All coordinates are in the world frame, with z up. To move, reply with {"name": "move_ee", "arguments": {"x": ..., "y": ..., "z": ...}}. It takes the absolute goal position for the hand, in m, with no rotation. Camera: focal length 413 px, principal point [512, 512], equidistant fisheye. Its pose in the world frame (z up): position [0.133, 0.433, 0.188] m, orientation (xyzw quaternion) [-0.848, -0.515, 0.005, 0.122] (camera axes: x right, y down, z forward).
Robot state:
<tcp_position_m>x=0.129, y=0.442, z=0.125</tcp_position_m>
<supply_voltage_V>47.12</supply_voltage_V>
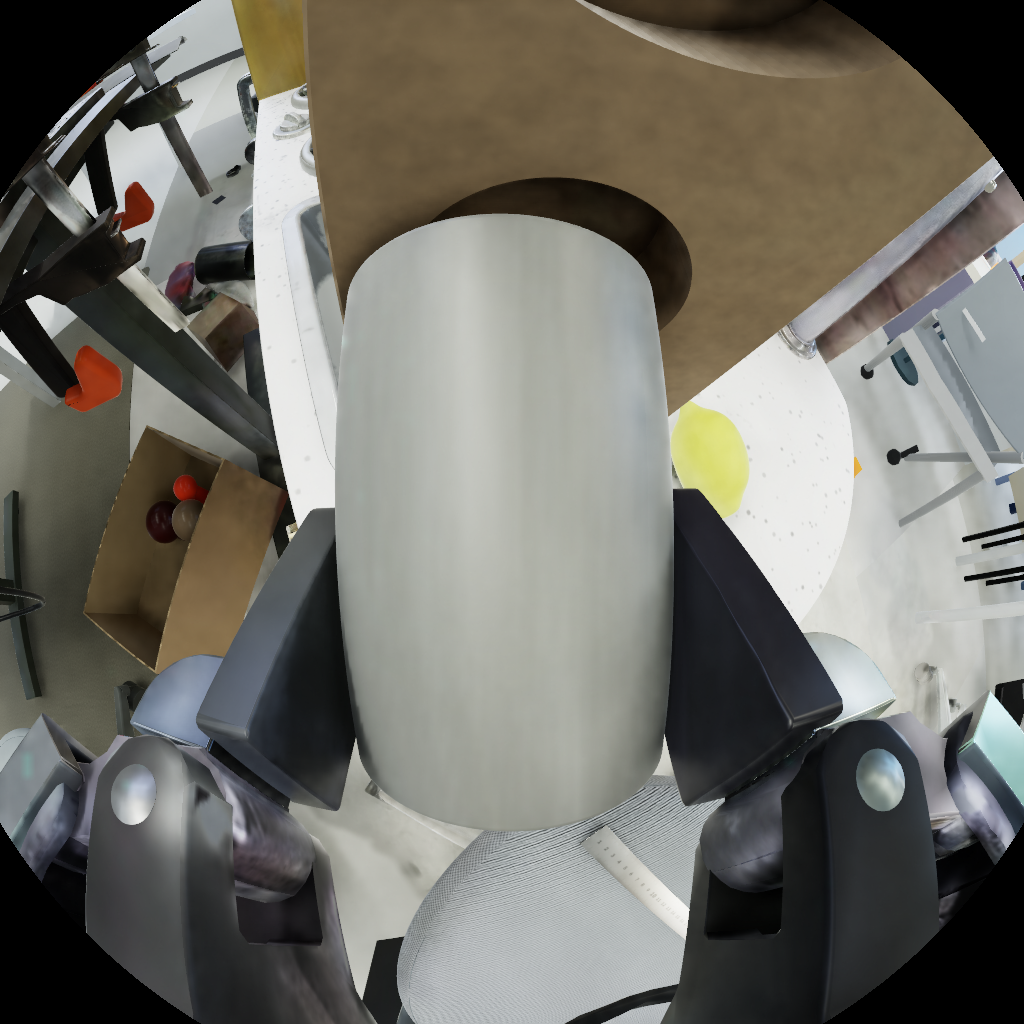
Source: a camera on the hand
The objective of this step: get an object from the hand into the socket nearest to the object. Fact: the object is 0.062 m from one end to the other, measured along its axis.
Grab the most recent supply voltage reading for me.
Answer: 47.12 V
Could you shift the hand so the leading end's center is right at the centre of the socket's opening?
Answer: {"name": "move_ee", "arguments": {"x": 0.129, "y": 0.450, "z": 0.124}}
